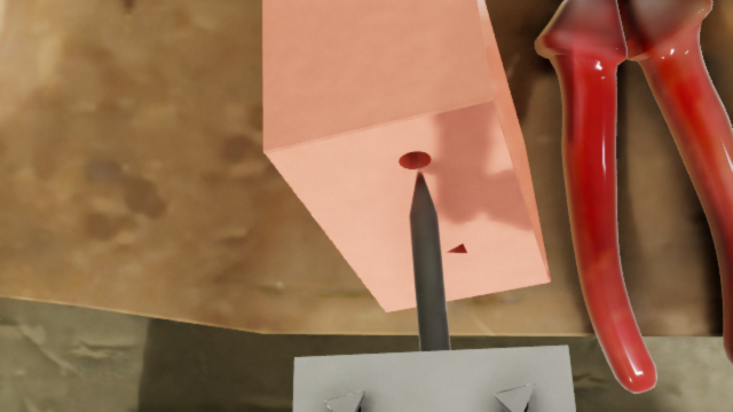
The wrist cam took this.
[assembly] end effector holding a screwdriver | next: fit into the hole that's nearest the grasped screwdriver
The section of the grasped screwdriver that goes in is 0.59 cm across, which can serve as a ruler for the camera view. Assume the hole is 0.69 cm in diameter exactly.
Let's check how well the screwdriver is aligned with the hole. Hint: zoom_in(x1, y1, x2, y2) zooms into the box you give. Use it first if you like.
zoom_in(300, 130, 490, 320)
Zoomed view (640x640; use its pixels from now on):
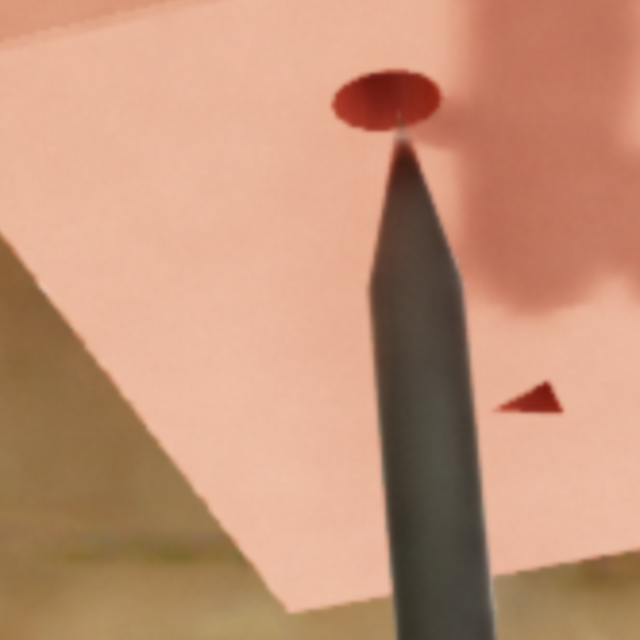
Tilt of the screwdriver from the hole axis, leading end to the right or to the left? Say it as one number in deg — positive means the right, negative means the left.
1.0
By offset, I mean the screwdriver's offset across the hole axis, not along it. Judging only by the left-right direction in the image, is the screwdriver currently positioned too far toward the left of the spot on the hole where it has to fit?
No
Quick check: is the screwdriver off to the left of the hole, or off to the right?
It's off to the right.
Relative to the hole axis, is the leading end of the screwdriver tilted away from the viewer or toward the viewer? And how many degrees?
10.0° toward
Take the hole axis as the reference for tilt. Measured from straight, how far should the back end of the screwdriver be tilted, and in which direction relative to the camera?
10.0°, toward the camera
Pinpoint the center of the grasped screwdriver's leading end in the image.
[399, 107]
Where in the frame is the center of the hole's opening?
[386, 101]
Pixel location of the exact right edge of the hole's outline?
[442, 94]
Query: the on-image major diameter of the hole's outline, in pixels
109
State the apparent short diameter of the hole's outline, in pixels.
59
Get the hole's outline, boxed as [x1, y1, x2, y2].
[332, 70, 441, 130]
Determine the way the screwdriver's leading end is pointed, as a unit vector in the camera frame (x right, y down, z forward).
[-0.07, -0.93, 0.35]
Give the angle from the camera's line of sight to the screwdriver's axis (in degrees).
67.0
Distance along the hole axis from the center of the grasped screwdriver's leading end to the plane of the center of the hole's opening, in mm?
0.4 mm
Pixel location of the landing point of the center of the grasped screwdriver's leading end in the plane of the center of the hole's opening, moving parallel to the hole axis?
[398, 102]
